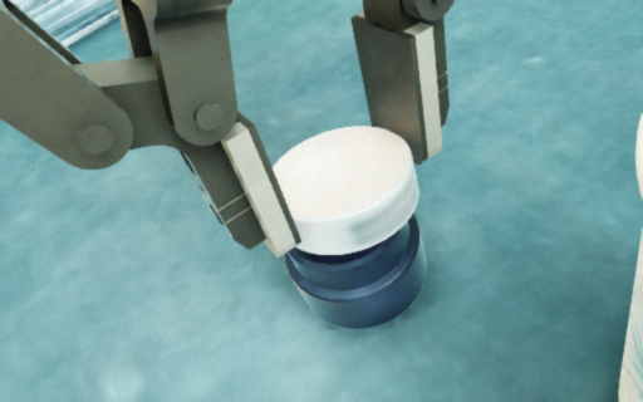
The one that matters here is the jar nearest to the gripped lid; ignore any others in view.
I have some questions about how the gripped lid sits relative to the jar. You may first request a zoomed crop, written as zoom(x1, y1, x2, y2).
zoom(240, 80, 480, 320)
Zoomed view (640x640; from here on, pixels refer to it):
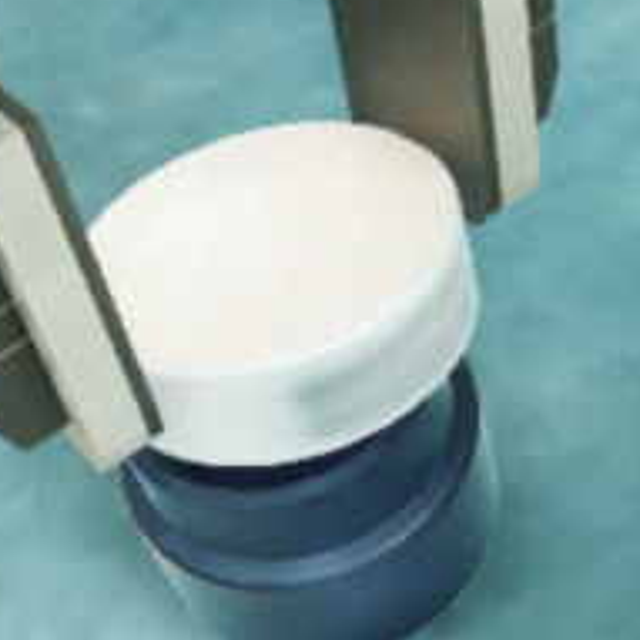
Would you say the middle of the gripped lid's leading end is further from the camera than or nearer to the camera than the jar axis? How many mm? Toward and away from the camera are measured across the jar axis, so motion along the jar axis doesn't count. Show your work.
Leading end at (285, 324), jar at (267, 361)
Gap along the axis ≈ 3.5 mm
Pushed straight on, it lands at (293, 345)
Its miss has a component of 5.7 px further from the camera
Scale that way ≈ 7.12 px/mm
Offset = 5.7 / 7.12 = 0.8 mm
Final answer: Further, 0.8 mm
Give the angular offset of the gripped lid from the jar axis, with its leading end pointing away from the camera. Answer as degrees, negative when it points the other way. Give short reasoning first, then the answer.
Leading end at (285, 324)
10 mm back along its center line: (260, 250)
If it were straight, that would be at (261, 261)
The difference has a component of 11.4 px further from the camera
At about 7.1 px/mm, that's 11.4 / 7.1 = 1.6 mm
Its back end leans asin(1.6 / 10) = 9° that way, so its leading end points nearer to the camera
Final answer: -9
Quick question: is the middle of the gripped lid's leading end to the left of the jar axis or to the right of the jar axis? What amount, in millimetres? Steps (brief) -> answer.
Leading end at (285, 324), jar at (267, 361)
Gap along the axis ≈ 3.5 mm
Pushed straight on, it lands at (293, 345)
Its miss has a component of 29.6 px to the right
Scale that way ≈ 9.42 px/mm
Offset = 29.6 / 9.42 = 3.1 mm
Final answer: Right, 3.1 mm
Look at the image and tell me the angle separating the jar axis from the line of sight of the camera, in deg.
41°
